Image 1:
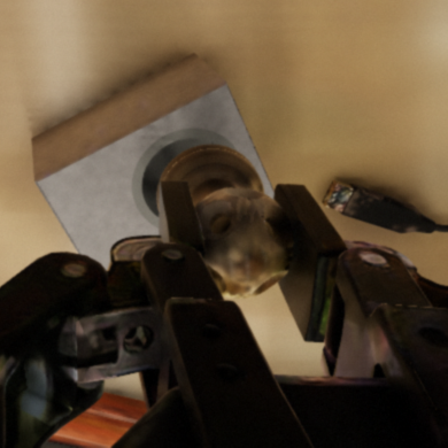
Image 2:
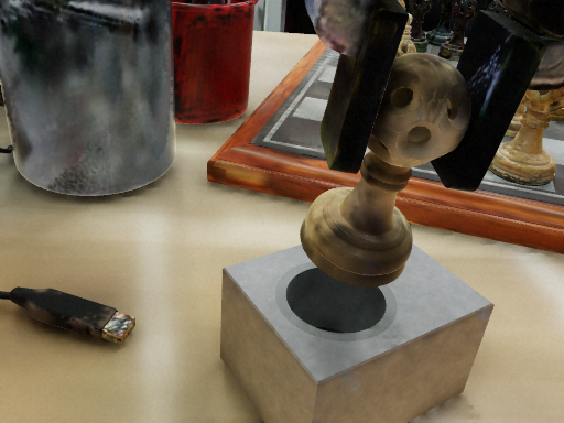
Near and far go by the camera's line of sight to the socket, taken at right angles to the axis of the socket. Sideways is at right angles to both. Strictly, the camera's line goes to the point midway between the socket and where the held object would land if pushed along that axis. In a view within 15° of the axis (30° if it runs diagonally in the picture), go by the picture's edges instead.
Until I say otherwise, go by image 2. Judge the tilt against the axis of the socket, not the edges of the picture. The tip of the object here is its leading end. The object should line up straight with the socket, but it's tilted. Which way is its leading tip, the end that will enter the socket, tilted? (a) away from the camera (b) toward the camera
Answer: a
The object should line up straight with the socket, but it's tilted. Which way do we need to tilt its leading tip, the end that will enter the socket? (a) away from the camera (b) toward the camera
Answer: b
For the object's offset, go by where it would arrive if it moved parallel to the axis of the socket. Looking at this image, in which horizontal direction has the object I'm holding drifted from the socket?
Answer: To the right.
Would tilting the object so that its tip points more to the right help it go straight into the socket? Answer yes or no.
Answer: yes
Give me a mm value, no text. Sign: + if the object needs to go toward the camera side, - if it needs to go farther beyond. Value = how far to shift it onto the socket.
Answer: -6.7
